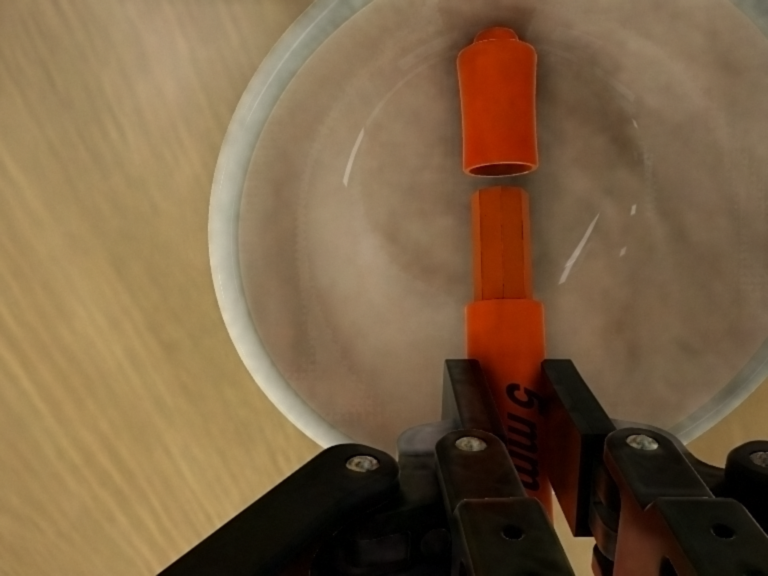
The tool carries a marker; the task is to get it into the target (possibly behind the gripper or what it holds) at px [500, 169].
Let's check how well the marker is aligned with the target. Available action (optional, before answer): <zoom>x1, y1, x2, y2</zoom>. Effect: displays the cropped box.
<zoom>370, 140, 600, 370</zoom>
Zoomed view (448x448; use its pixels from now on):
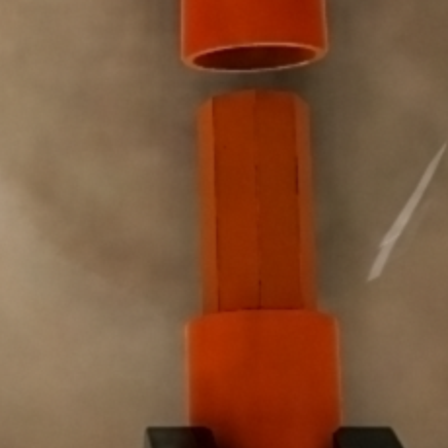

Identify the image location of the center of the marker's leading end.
[252, 107]

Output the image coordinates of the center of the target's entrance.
[254, 58]

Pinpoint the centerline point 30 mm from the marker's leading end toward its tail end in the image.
[261, 348]

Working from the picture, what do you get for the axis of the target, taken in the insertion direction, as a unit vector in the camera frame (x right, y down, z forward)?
[-0.03, -1.00, 0.05]

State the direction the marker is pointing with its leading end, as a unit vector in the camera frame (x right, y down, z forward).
[0.00, -0.98, 0.22]

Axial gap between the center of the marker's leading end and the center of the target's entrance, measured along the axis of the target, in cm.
0.6 cm

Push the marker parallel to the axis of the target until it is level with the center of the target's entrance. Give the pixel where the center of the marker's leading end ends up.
[251, 61]

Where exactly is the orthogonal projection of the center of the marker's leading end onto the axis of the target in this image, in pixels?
[255, 104]

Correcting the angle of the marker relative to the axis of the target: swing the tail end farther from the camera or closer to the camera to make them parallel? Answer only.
Farther

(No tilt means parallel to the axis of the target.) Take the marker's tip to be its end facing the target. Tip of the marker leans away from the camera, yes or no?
Yes
